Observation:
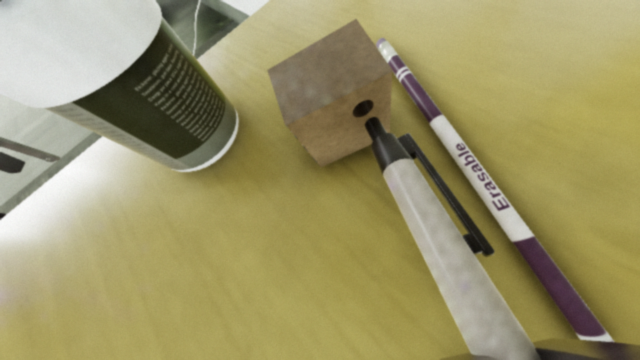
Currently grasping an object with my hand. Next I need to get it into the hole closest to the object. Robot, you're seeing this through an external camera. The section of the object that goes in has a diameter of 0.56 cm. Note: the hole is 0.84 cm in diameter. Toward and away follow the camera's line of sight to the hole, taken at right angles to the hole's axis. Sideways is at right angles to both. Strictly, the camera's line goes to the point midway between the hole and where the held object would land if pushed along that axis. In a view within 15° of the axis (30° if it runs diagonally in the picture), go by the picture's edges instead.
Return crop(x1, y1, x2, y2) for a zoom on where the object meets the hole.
crop(330, 80, 450, 200)
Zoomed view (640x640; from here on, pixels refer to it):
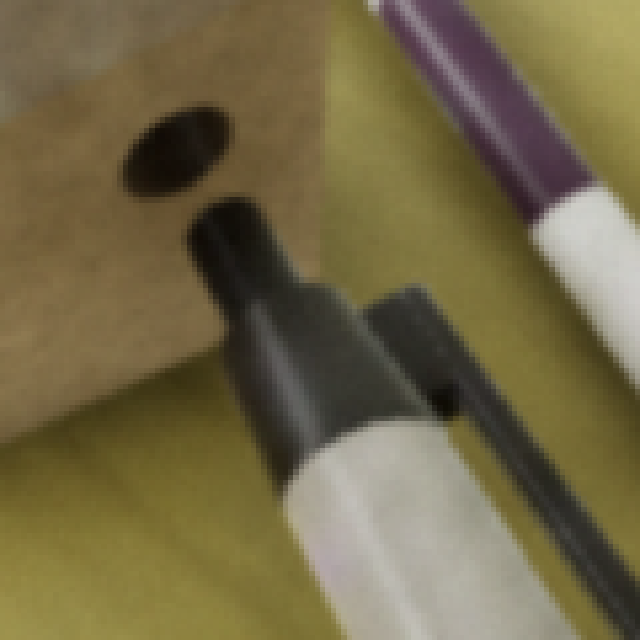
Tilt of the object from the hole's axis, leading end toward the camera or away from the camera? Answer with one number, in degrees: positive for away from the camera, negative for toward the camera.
+16
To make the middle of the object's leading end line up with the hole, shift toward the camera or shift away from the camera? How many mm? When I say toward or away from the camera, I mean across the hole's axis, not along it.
Toward, 2 mm
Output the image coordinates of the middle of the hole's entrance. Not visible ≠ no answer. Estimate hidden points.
(176, 154)
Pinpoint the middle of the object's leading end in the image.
(221, 227)
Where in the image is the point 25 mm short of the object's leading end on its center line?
(372, 492)
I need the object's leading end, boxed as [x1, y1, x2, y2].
[182, 192, 260, 259]
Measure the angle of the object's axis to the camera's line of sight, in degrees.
43°
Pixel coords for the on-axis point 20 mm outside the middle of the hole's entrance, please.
(301, 382)
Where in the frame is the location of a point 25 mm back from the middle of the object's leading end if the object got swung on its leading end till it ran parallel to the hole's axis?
(391, 535)
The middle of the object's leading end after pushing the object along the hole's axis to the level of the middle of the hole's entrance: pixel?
(187, 165)
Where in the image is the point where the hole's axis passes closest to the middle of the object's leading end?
(210, 217)
